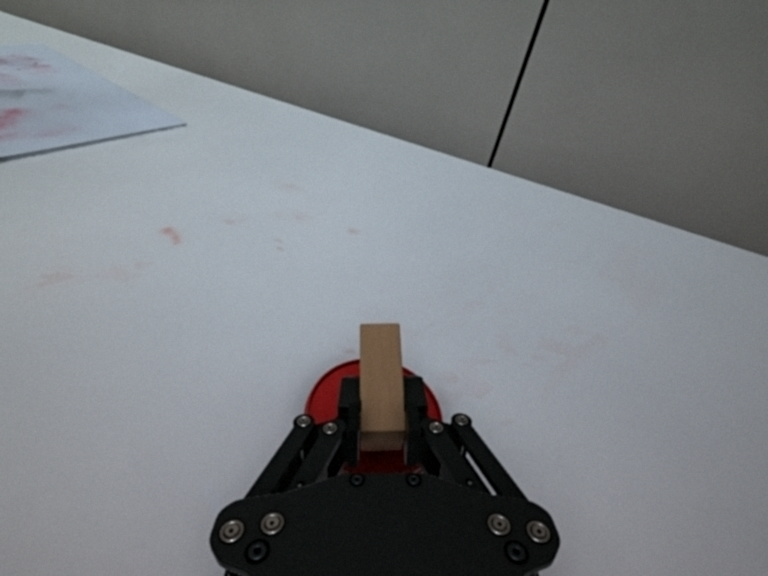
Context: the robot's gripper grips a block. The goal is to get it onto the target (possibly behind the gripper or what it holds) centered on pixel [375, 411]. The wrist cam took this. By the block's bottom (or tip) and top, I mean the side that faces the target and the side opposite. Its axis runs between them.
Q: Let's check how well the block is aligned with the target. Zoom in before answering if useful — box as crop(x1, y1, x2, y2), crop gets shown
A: crop(250, 280, 490, 520)
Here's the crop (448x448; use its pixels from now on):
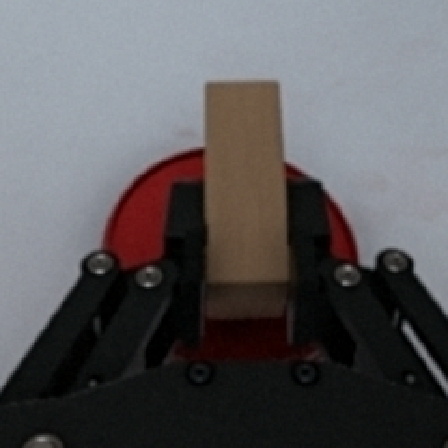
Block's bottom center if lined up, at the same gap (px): (241, 223)
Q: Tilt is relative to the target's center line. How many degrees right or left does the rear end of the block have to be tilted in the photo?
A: 4° right.
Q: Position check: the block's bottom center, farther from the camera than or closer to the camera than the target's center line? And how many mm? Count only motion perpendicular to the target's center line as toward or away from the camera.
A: 1 mm farther
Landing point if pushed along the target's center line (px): (235, 243)
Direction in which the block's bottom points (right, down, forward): [-0.03, 0.55, 0.83]
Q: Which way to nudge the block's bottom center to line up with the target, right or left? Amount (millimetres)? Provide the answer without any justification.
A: 0 mm
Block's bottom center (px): (241, 221)
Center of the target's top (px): (234, 245)
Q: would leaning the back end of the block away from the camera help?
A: yes
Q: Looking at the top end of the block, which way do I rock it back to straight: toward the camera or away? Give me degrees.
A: Away from the camera, 18°
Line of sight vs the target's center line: 35 deg
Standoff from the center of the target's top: 9 mm
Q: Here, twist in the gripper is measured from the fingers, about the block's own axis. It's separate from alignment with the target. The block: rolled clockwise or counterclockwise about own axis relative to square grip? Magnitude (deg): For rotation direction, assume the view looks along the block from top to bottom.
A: 1 deg counterclockwise
